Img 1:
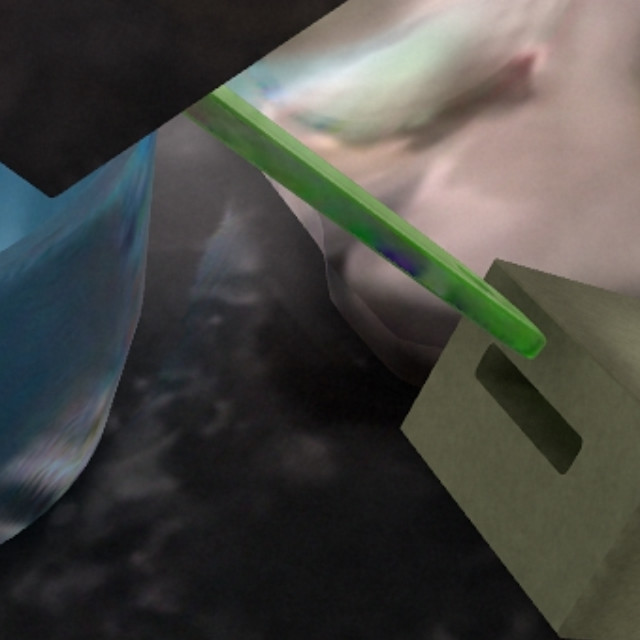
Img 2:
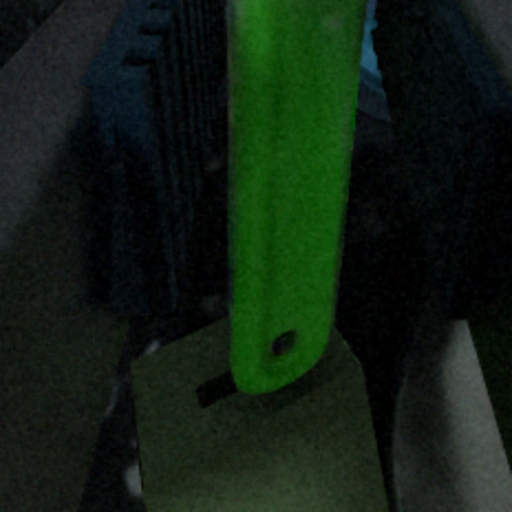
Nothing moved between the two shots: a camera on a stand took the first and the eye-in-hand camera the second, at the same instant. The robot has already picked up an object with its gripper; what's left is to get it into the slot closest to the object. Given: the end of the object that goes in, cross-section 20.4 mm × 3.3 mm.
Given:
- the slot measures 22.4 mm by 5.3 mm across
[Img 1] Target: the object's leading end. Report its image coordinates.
(524, 333)
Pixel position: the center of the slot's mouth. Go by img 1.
(526, 406)
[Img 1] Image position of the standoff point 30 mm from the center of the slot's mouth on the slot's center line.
(331, 365)
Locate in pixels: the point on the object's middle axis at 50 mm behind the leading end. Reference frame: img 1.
(222, 110)
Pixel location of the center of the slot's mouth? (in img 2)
(252, 369)
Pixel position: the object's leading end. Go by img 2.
(281, 378)
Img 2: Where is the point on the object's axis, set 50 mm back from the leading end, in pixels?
(293, 156)
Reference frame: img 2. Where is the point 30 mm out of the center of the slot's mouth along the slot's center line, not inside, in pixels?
(222, 232)
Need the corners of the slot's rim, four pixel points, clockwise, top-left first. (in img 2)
(194, 387), (299, 334), (309, 352), (200, 410)
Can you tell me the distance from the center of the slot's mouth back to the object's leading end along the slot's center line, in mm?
2.8 mm
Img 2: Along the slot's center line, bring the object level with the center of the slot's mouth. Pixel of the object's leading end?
(284, 391)
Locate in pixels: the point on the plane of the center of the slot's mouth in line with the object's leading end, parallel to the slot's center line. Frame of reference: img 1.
(541, 337)
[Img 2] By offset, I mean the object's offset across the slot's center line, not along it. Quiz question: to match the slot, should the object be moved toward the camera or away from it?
Away from it
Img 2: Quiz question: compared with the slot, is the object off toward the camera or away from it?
Toward it
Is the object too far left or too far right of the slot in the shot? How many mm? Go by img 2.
Right, 5.0 mm
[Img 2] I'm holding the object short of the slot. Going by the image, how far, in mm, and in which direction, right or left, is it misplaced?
5.0 mm, right
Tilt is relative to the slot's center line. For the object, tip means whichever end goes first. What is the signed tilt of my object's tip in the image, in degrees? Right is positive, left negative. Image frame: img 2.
-9.6°
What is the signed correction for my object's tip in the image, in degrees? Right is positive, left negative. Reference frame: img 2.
9.6°
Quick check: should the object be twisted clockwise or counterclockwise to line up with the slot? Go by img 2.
clockwise
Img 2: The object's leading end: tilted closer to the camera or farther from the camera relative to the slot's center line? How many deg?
Farther, 14.4°
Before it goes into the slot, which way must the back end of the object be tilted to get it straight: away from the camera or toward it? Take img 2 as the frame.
The back end must be tilted 14.4° away from the camera.
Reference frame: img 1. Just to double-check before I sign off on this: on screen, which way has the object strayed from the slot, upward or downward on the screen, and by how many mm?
Upward, 8.7 mm
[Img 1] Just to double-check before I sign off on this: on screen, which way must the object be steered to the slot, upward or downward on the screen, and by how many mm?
Downward, 8.7 mm
